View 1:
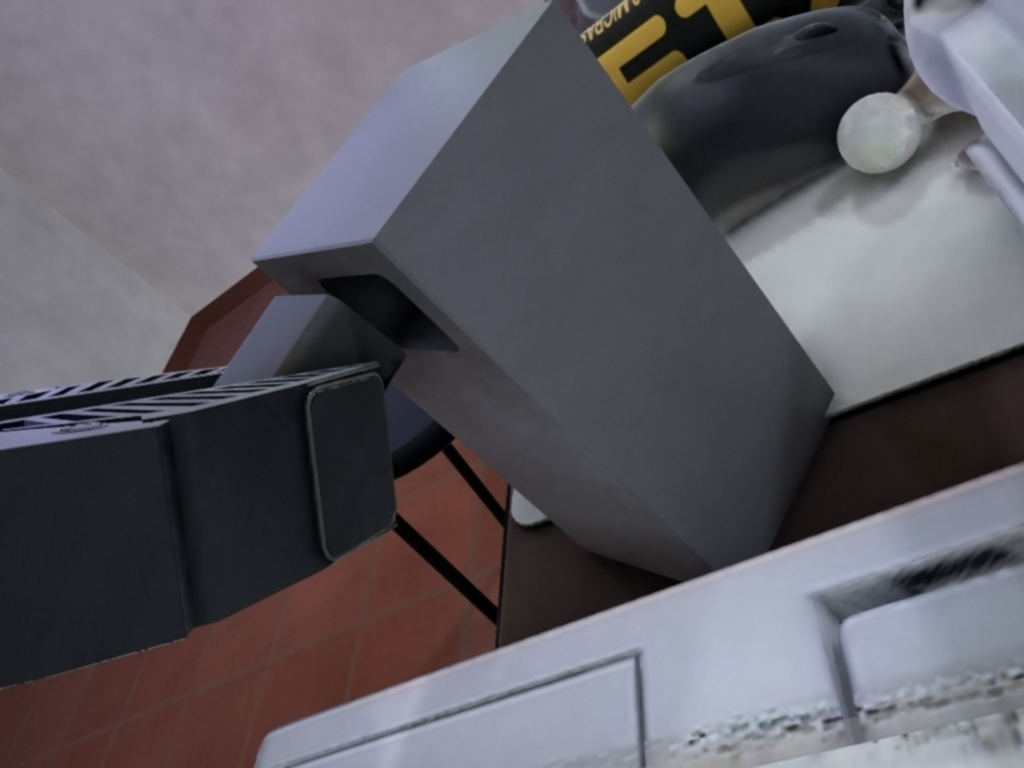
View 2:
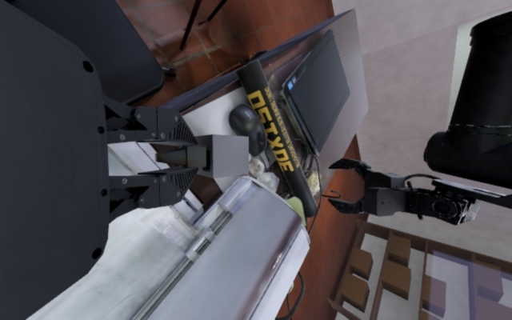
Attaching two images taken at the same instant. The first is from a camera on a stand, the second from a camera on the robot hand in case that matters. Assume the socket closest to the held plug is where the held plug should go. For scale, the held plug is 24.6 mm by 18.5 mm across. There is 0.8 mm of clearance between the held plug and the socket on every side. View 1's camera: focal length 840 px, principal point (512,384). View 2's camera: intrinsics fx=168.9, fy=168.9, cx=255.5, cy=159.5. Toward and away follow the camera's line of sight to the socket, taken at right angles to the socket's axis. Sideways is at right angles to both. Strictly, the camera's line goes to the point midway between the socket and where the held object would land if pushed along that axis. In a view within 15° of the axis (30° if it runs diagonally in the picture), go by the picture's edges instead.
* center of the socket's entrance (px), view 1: (386,314)
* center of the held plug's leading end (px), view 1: (339,325)
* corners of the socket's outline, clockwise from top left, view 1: (313,279), (382,272), (465,352), (389,348)
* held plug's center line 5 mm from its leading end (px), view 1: (324,349)
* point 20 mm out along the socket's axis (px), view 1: (320,406)
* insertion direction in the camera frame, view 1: [0.51, -0.80, 0.32]
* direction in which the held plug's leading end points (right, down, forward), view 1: [0.46, -0.84, 0.29]
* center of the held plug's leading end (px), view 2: (203,155)
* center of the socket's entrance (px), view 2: (206,160)
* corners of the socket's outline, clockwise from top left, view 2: (202,149), (209,150), (210,172), (202,170)
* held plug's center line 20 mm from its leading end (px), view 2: (185,156)
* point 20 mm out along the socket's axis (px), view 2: (189,161)
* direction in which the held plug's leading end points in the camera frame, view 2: [0.78, -0.05, 0.63]
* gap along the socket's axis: 5.3 mm
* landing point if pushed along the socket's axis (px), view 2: (207,155)
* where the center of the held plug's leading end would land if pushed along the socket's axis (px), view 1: (356,302)
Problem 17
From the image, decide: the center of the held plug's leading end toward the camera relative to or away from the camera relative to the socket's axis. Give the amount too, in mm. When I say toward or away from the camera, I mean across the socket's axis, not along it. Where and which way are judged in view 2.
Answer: 3.8 mm toward
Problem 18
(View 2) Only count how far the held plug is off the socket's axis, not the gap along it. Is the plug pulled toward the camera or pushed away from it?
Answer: pulled
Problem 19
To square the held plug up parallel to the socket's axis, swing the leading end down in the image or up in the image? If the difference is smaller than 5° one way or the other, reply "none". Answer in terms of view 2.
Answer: none
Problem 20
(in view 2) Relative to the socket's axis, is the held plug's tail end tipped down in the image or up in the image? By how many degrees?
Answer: 0°
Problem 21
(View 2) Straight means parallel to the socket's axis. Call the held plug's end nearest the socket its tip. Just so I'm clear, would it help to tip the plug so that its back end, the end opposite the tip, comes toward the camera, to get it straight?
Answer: Yes
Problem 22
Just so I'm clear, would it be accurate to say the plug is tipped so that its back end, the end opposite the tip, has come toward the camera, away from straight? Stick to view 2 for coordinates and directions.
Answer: No
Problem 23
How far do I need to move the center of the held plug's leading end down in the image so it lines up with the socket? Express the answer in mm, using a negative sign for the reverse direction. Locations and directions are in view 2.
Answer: 6.1
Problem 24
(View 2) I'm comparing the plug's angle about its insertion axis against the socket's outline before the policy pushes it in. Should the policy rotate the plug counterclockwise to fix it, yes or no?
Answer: Yes.
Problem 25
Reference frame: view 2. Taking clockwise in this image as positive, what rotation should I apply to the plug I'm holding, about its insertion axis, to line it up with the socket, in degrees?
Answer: -2°
